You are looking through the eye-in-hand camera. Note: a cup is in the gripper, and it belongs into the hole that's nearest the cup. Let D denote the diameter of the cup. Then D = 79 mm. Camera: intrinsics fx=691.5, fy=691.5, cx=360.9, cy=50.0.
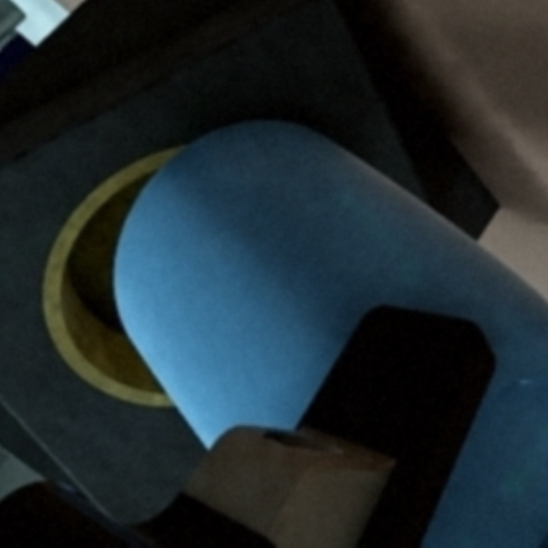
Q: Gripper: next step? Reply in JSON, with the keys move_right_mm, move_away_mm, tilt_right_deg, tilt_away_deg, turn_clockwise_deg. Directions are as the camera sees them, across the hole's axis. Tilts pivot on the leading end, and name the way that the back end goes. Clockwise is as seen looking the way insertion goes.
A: {"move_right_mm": -15.8, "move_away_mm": 12.0, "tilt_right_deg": -12, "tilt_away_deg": 7, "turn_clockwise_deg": 0}
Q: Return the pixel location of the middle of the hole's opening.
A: x=205, y=280
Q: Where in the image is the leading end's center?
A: x=253, y=252
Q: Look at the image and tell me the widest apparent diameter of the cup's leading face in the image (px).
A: 284
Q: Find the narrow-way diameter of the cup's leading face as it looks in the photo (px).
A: 234
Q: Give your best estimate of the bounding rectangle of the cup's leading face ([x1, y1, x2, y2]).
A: [113, 119, 369, 384]
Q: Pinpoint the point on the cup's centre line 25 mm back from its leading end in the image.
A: x=288, y=285
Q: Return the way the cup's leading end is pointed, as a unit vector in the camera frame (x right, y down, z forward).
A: [-0.50, -0.10, 0.86]
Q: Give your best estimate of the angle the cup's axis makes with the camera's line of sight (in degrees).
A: 30
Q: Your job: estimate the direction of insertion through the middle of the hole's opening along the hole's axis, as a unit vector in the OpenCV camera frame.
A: [-0.33, -0.27, 0.90]
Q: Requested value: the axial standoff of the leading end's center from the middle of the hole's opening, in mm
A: 13
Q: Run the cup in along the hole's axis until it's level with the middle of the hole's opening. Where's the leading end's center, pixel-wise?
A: x=246, y=230
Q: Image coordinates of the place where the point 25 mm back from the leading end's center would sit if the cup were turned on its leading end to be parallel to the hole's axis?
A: x=272, y=302
